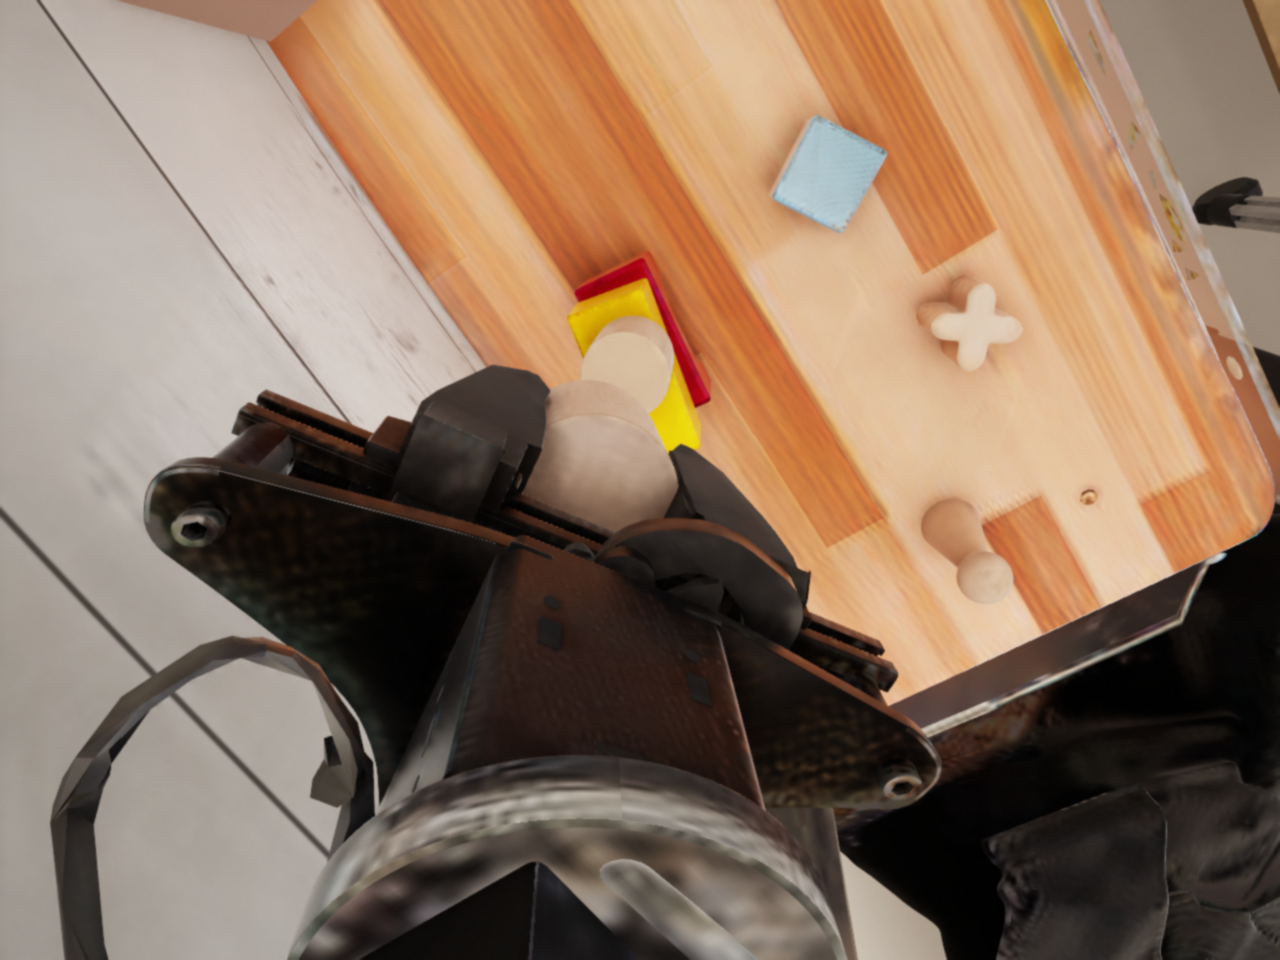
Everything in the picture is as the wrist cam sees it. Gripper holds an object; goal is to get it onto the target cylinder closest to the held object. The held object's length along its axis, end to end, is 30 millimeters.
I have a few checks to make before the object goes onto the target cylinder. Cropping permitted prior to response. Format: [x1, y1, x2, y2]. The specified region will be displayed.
[370, 170, 820, 620]
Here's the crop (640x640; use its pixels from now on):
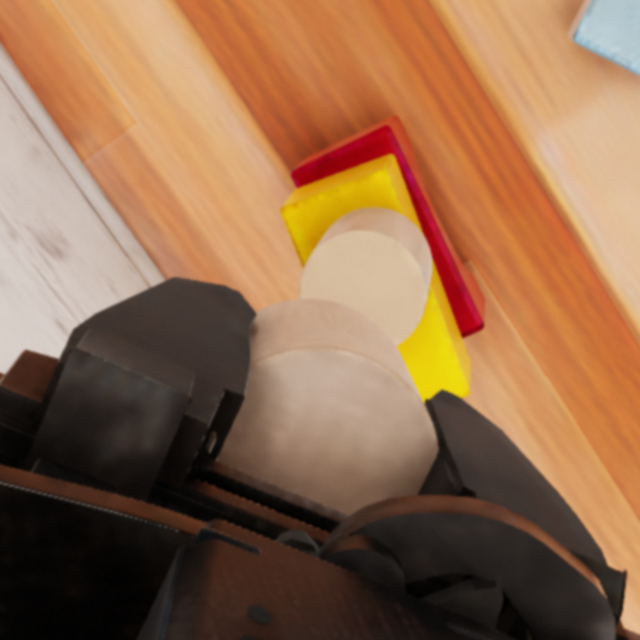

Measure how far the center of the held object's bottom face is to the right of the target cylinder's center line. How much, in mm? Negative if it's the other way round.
+2

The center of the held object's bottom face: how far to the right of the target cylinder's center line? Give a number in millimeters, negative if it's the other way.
+2

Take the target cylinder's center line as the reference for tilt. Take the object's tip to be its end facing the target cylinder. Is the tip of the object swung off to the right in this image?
No.

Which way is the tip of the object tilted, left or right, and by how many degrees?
Left, 10.3 degrees

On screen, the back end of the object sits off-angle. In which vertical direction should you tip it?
Down

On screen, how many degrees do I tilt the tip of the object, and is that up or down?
3.1°, up

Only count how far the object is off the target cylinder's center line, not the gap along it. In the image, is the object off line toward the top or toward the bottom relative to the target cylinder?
Toward the top
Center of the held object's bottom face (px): (307, 399)
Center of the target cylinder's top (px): (362, 293)
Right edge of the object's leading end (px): (410, 397)
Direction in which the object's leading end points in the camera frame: [-0.10, -0.30, 0.95]
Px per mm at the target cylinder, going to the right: 4.5
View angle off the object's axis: 15.9°

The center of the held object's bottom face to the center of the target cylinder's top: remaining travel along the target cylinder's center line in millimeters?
Can't tell exactly when looking along the axis: roughly 88 to 115 mm. A look from the side would help.
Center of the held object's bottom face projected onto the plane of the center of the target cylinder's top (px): (372, 253)
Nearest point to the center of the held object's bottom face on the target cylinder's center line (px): (293, 459)
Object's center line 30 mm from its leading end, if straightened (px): (270, 482)
